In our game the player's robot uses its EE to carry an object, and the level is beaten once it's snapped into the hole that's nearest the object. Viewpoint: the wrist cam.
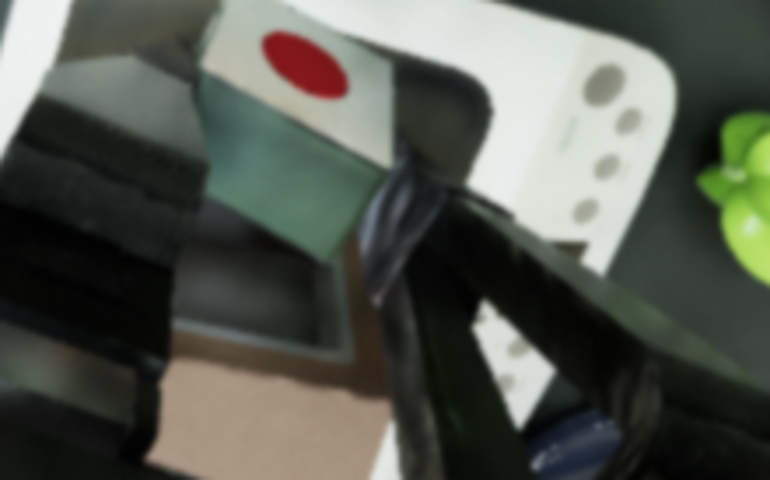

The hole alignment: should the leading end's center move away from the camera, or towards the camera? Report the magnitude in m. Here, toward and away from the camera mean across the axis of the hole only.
Away, 0.0092 m
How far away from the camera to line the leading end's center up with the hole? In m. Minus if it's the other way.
0.0092
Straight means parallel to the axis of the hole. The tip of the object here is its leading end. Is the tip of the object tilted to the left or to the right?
The tip is tilted to the left.
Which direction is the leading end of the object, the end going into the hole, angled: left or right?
left
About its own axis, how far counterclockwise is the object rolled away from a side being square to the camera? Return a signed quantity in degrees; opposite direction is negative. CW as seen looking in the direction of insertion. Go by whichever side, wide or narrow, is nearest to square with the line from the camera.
10
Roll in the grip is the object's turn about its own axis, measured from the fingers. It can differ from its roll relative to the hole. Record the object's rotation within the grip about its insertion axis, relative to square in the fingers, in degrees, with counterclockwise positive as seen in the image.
-9°
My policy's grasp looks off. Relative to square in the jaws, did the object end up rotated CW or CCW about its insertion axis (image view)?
CW
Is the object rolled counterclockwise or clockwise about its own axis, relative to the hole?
Clockwise
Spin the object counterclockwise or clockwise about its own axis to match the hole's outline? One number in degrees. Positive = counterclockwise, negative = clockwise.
9
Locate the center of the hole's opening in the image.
[246, 257]
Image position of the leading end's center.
[253, 151]
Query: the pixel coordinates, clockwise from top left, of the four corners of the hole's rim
[166, 179], [326, 213], [342, 353], [146, 312]
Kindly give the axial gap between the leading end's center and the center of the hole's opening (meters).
0.0306 m
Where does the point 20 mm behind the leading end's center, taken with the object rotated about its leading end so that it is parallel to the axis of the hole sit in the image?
[279, 61]
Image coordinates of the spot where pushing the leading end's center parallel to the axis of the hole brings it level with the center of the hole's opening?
[217, 281]
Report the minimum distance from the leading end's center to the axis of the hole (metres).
0.0102 m
